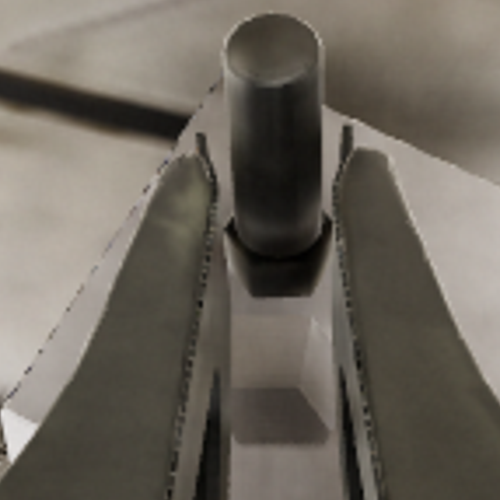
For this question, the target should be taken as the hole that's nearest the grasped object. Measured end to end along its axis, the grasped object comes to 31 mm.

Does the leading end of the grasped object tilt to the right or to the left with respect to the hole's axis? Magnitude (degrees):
Right, 6°
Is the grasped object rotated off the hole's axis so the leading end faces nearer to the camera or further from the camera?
Nearer
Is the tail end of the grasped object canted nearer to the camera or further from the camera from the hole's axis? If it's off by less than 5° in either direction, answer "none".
Further
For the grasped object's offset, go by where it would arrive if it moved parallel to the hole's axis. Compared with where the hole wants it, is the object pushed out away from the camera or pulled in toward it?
Pushed out
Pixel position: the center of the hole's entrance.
[276, 379]
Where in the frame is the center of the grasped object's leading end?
[280, 261]
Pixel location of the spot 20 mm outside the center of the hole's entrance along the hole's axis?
[290, 292]
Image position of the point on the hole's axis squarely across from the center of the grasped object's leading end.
[286, 316]
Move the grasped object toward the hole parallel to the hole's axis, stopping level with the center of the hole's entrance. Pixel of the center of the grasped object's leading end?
[270, 327]
